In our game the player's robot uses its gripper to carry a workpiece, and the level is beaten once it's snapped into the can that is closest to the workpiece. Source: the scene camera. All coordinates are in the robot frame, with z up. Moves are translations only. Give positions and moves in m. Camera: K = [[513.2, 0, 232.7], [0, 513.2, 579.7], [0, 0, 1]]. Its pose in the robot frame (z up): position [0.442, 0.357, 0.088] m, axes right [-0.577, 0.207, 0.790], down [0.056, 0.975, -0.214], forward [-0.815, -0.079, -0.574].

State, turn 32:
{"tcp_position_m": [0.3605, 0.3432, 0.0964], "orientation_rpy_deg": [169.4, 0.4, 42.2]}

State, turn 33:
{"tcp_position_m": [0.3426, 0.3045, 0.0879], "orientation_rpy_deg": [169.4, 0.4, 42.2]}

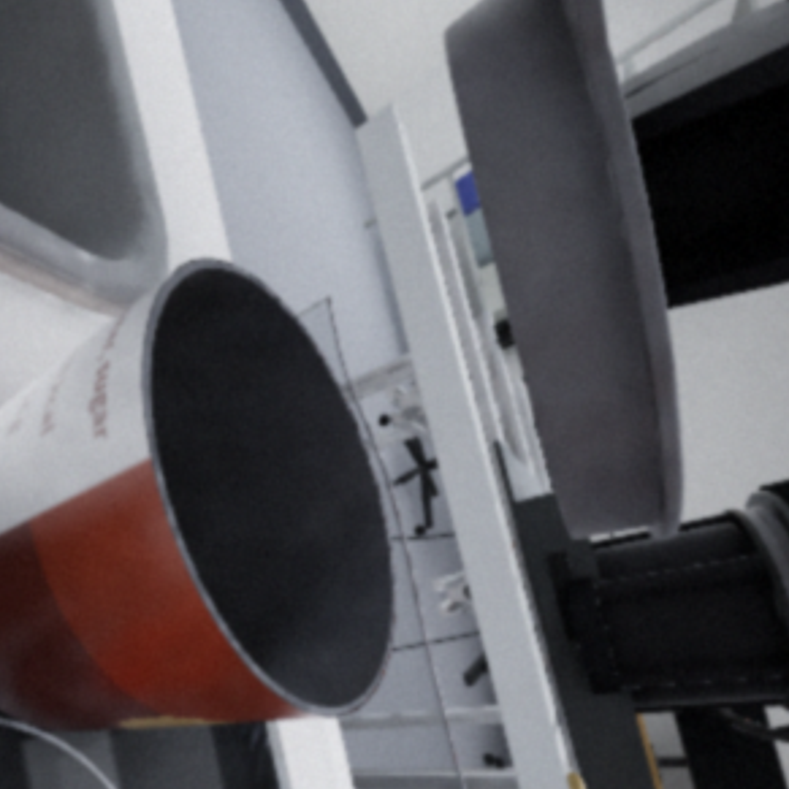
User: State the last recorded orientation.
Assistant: [169.4, 0.4, 42.2]
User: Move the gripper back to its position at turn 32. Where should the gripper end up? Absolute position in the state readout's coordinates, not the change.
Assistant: [0.3605, 0.3432, 0.0964]
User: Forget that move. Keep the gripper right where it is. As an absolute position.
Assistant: [0.3426, 0.3045, 0.0879]
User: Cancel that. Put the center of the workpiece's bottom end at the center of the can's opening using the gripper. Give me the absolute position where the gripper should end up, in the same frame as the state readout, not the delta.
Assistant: [0.3536, 0.3197, 0.0586]
